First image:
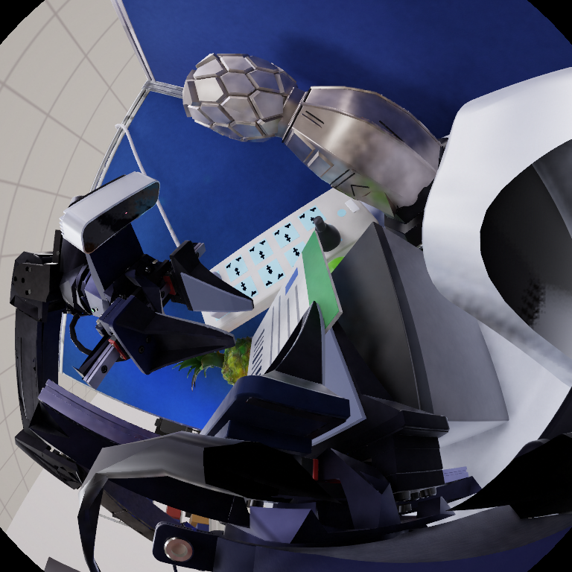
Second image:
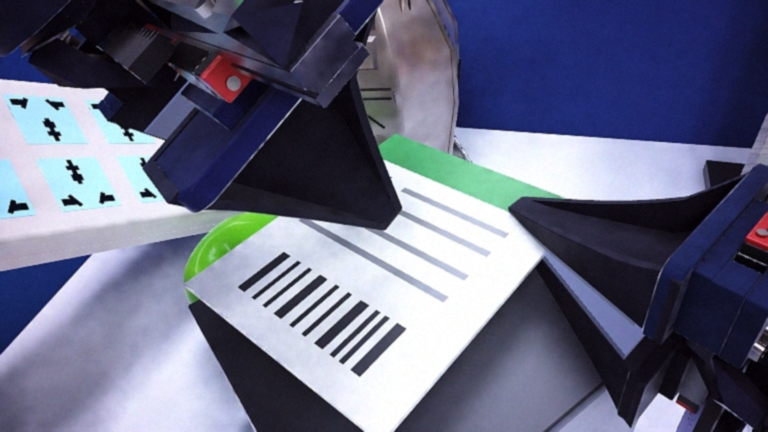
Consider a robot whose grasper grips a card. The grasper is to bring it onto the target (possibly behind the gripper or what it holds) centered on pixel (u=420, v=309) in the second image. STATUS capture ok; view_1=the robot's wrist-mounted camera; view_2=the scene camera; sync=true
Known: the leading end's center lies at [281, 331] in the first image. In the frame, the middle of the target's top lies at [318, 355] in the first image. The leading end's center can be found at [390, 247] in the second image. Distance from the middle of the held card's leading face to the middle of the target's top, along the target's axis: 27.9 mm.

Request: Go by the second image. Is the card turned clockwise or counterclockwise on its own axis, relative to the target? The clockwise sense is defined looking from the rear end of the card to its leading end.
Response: counterclockwise

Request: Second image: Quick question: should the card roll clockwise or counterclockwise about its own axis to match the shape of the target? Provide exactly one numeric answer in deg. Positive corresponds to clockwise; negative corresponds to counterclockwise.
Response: 14.0

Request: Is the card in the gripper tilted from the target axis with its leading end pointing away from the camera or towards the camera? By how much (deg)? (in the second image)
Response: towards, 1.3 degrees

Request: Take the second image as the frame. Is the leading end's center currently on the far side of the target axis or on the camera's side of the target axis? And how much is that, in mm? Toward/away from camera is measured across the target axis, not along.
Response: far side, 8 mm

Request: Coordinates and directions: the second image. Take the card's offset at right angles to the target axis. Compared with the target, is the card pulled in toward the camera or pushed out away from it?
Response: Pushed out

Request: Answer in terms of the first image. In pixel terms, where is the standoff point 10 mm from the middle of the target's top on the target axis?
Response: [305, 351]

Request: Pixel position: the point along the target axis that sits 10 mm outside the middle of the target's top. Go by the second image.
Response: [418, 293]

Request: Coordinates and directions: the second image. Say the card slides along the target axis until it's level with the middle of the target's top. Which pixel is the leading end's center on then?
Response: [396, 295]

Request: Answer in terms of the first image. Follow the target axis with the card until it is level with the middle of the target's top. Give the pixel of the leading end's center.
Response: [316, 343]
